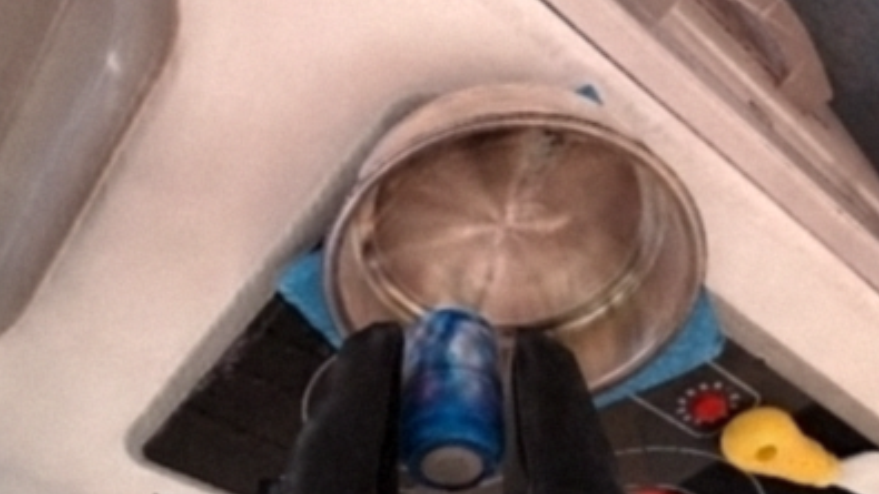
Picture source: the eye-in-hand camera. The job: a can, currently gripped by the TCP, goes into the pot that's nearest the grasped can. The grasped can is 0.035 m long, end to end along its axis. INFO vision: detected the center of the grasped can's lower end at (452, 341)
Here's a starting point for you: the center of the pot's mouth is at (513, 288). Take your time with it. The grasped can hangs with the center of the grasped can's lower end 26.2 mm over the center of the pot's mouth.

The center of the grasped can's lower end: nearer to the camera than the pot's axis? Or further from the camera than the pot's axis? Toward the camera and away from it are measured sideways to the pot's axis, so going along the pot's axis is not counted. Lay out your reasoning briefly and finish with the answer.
Leading end at (452, 341), pot at (513, 288)
Gap along the axis ≈ 26.2 mm
Pushed straight in, it lands at (452, 268)
Its miss has a component of 22.3 px nearer to the camera
Scale that way ≈ 3.05 px/mm
Offset = 22.3 / 3.05 = 7.3 mm
=> nearer
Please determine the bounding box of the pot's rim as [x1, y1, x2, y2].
[334, 128, 693, 405]
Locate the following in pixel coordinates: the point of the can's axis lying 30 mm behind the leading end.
(451, 447)
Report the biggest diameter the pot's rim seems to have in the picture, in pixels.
359 px
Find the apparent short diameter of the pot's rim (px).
277 px
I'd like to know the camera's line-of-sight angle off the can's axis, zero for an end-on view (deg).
45 deg
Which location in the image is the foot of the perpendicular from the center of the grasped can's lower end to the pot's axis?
(520, 361)
